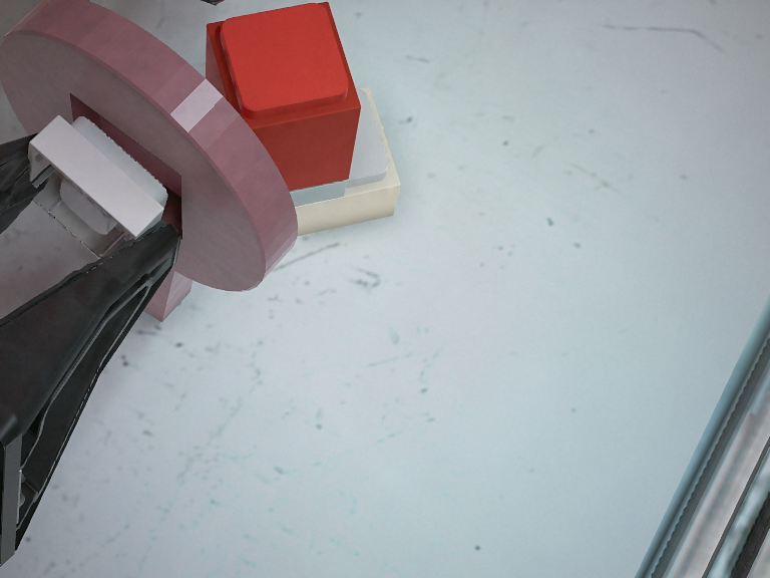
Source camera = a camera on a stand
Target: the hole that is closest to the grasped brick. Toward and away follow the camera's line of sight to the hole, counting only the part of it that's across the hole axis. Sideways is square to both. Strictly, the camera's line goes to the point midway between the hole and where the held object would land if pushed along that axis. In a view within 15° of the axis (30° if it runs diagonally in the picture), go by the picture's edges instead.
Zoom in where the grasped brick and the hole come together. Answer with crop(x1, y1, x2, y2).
crop(0, 50, 260, 310)
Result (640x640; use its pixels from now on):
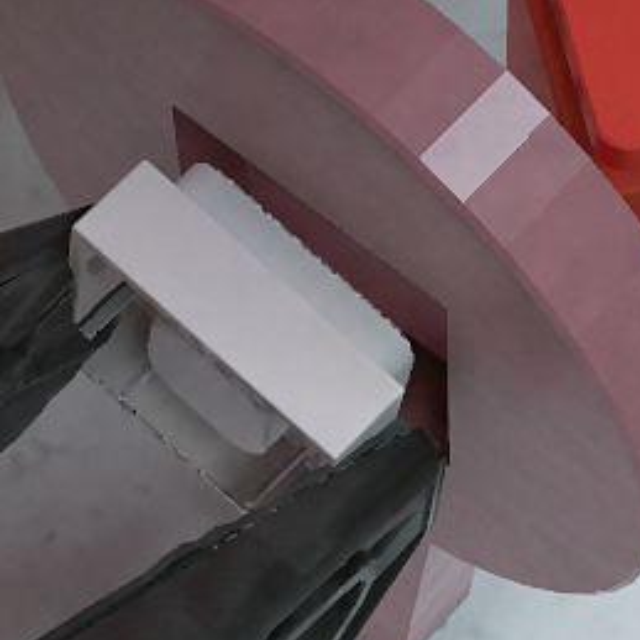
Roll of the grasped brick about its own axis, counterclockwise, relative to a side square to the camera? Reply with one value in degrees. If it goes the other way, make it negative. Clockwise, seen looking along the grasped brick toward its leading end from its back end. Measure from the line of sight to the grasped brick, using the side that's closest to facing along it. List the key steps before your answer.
Across its leading end, its midline runs from [189, 206] to [404, 396]
Square to the camera, that would run from [193, 196] to [399, 404]
So it's rolled about 11° counterclockwise
Answer: 11
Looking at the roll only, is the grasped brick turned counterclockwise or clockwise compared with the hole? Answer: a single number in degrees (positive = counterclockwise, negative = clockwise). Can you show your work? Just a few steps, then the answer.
Across its leading end, its midline runs from [189, 206] to [404, 396]
Matched to the hole, that would run from [189, 216] to [405, 386]
So it's rolled about 10° clockwise
Answer: -10
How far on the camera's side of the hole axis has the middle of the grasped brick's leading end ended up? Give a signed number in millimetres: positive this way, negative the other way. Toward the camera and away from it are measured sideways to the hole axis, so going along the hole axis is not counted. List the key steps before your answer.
Leading end at [296, 301], hole at [314, 290]
Gap along the axis ≈ 2.5 mm
Pushed straight in, it lands at [314, 283]
Its miss has a component of 5.3 px towards the camera
Scale that way ≈ 3.62 px/mm
Offset = 5.3 / 3.62 = 1.5 mm
Answer: 1.5
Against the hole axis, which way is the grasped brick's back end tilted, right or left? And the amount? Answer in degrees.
1° left
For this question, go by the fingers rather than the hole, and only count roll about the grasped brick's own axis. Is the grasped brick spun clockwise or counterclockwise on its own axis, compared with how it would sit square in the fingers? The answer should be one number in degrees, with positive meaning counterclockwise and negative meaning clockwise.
-10
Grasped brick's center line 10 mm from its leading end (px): [223, 372]
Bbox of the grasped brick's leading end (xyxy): [180, 149, 420, 444]
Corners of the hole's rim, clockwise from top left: [171, 103], [446, 307], [449, 467], [192, 275]
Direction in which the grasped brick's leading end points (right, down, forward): [0.62, -0.69, 0.37]
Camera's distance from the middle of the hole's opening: 43.0 cm
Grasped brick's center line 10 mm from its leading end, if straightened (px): [225, 373]
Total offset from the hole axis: 1.6 mm
